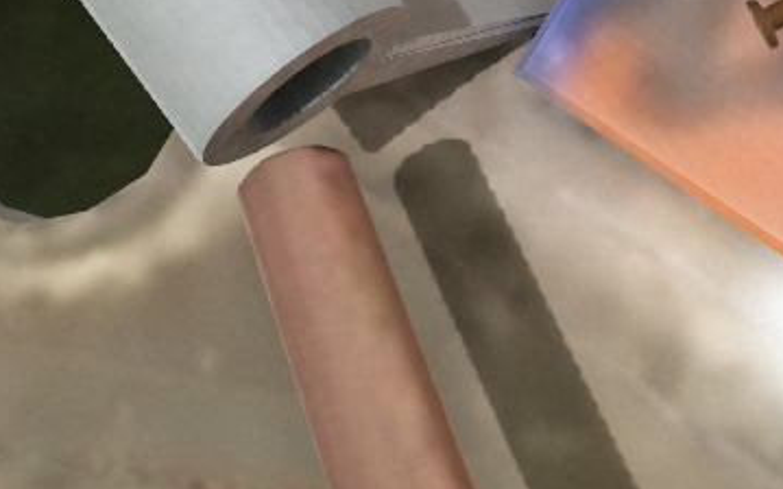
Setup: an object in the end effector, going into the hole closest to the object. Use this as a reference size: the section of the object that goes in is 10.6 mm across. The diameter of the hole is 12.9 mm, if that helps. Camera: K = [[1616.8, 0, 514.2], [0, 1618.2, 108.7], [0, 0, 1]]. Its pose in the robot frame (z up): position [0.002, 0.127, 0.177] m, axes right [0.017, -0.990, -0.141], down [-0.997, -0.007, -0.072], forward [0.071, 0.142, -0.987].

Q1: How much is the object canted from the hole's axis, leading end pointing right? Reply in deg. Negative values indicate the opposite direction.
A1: +15.5

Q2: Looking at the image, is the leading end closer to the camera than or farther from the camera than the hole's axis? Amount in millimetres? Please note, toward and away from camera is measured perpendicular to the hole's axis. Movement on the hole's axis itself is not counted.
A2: 1.8 mm farther

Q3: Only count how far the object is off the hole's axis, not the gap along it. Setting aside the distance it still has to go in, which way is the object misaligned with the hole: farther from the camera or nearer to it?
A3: Farther

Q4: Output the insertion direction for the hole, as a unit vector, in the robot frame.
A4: [0.78, 0.63, 0.00]

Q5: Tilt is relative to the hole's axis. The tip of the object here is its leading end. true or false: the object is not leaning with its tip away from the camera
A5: false

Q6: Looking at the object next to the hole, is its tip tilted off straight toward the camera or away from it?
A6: Its tip is tilted off away from the camera.

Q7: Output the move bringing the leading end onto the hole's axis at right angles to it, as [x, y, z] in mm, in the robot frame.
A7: [3.5, -4.3, 0.8]

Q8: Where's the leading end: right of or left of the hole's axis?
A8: left

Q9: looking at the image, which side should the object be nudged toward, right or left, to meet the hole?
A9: right
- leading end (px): (290, 167)
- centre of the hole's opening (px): (308, 87)
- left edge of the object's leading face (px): (235, 190)
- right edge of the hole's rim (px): (371, 40)
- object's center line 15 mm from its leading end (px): (346, 329)
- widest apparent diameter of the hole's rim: 155 px
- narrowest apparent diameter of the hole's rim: 36 px
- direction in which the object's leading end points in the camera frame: [-0.36, -0.85, 0.40]
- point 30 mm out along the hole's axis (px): (528, 377)
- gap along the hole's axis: 4.2 mm
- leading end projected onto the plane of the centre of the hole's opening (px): (260, 128)
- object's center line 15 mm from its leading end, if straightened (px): (397, 311)
